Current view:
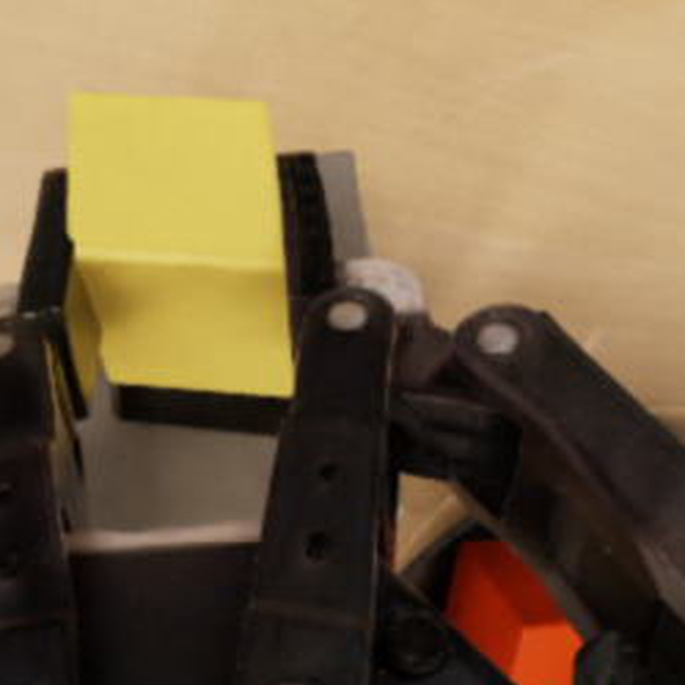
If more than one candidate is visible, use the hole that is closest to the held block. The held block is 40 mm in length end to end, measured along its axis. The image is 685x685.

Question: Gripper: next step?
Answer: Tilt the held block's tail end 11 deg to the near side, pivoting on its leading end. Move the held block 0.0034 m to the near side. Then slide it straight in.
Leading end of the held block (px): [196, 311]
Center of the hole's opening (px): [202, 336]
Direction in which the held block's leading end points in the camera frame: [0.05, 0.57, 0.82]
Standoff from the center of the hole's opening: 0.0042 m
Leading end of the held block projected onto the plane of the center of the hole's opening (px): [197, 320]
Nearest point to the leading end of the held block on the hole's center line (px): [201, 328]
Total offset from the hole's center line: 0.0034 m
